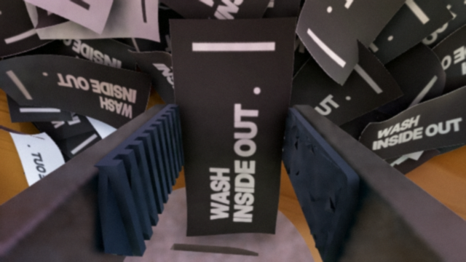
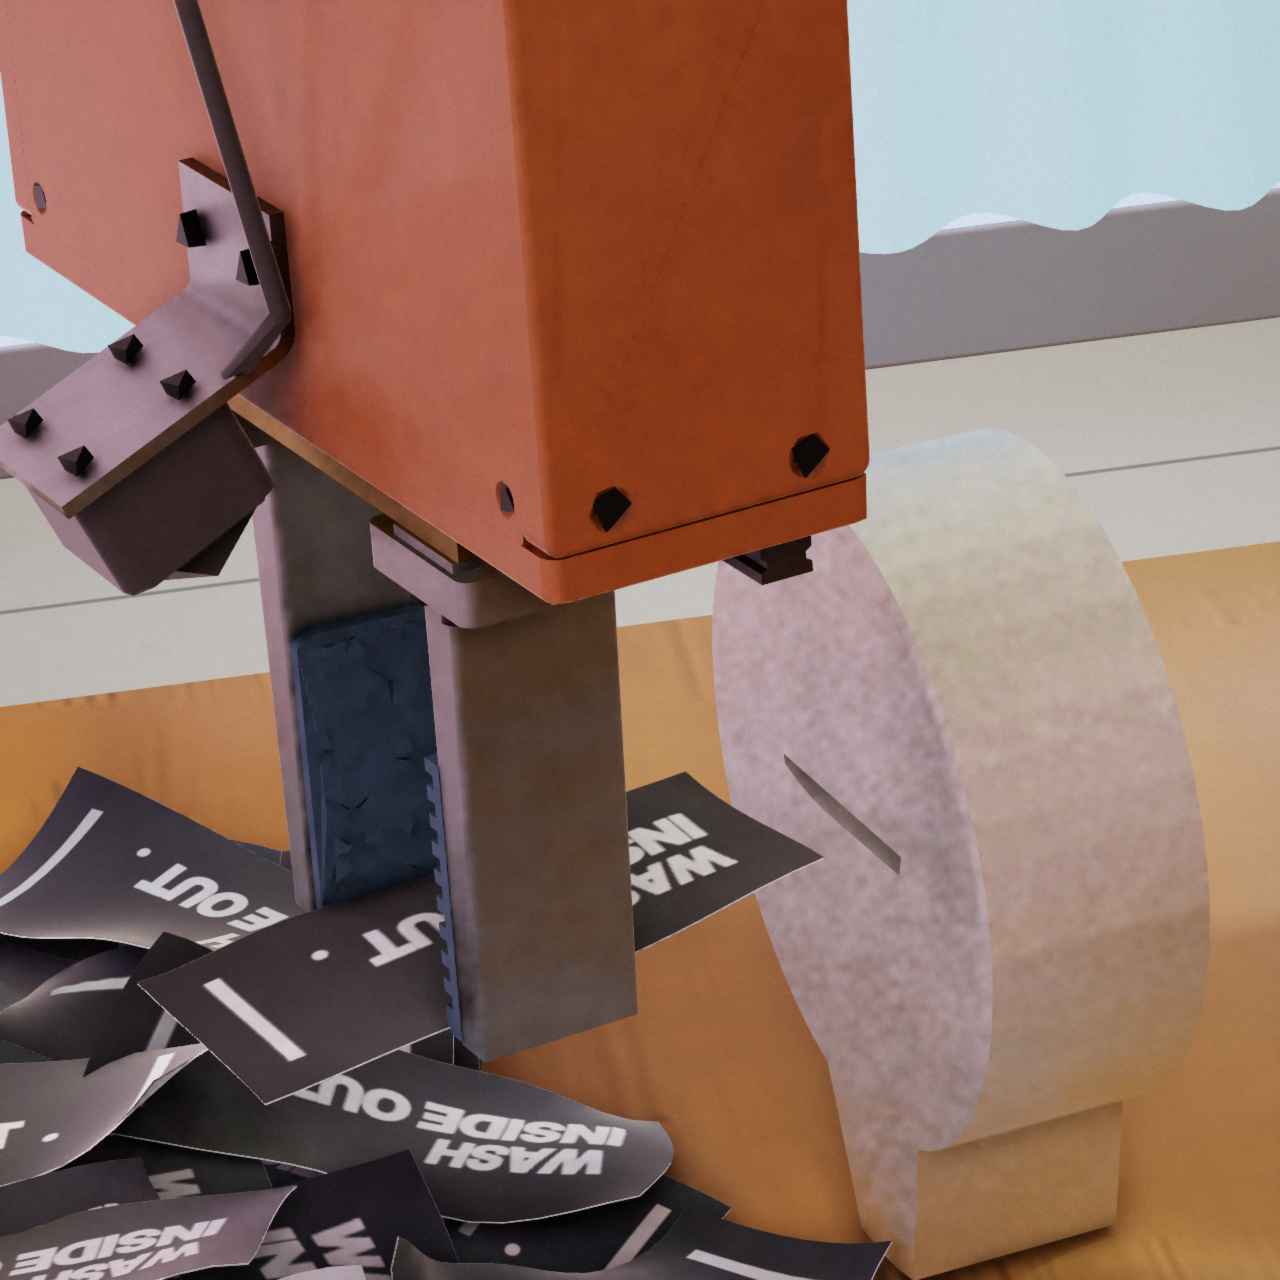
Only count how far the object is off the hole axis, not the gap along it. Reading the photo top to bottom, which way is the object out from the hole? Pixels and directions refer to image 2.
Toward the top

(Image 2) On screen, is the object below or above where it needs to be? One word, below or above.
above

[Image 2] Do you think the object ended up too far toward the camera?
No

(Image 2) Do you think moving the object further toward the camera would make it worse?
No

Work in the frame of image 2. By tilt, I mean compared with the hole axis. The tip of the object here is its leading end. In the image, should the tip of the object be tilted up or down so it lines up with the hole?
down

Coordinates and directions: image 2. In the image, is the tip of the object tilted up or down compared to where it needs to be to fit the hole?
up

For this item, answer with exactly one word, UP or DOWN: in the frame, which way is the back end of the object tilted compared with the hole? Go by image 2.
DOWN

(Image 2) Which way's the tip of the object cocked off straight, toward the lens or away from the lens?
Away

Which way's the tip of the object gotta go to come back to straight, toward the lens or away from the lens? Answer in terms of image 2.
Toward

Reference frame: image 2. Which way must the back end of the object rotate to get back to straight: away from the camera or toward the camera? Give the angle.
Away from the camera, 5°
